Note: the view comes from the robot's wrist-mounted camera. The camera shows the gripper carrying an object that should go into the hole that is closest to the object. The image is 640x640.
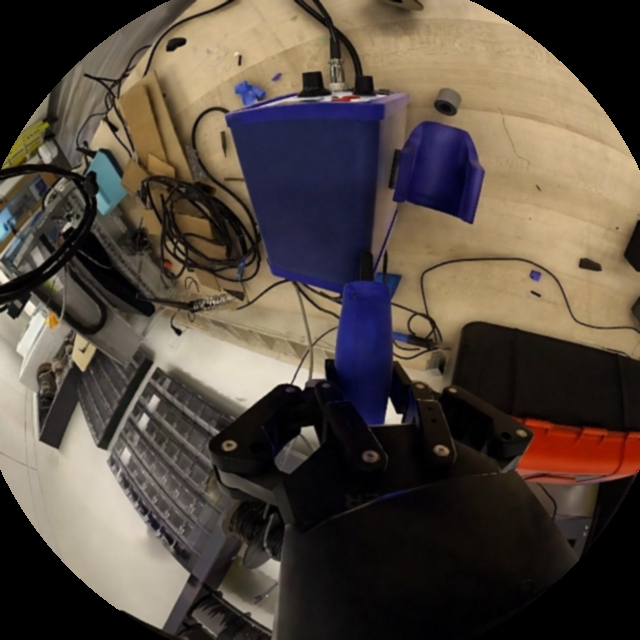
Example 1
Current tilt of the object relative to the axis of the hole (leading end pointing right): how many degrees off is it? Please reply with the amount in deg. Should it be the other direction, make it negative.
-24
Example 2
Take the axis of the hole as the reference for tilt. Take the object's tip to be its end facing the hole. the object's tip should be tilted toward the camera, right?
yes
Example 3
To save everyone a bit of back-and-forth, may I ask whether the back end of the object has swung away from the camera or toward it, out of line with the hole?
Toward
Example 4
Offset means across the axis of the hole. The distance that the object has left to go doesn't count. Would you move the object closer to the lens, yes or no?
Yes
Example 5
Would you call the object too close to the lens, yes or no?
No
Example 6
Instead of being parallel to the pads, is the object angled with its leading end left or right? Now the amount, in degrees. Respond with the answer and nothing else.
Right, 1 degree
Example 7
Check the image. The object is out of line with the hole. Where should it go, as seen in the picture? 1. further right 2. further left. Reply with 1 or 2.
1
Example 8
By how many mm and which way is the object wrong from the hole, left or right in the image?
7.6 mm left
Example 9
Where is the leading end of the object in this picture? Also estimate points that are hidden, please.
(367, 252)
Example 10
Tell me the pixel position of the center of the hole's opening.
(445, 108)
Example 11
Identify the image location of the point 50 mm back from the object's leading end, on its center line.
(365, 326)
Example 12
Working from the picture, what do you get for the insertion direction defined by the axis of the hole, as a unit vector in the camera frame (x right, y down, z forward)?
[0.41, -0.86, -0.29]
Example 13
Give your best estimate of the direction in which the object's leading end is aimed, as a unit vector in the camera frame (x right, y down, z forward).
[0.06, -0.99, 0.08]
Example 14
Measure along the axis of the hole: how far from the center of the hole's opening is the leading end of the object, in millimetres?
133.1 mm
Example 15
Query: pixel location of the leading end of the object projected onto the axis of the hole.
(377, 257)
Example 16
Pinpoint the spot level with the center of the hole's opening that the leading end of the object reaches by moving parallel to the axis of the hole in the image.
(434, 107)
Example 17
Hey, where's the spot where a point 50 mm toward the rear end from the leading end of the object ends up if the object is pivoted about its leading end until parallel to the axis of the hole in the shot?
(335, 316)
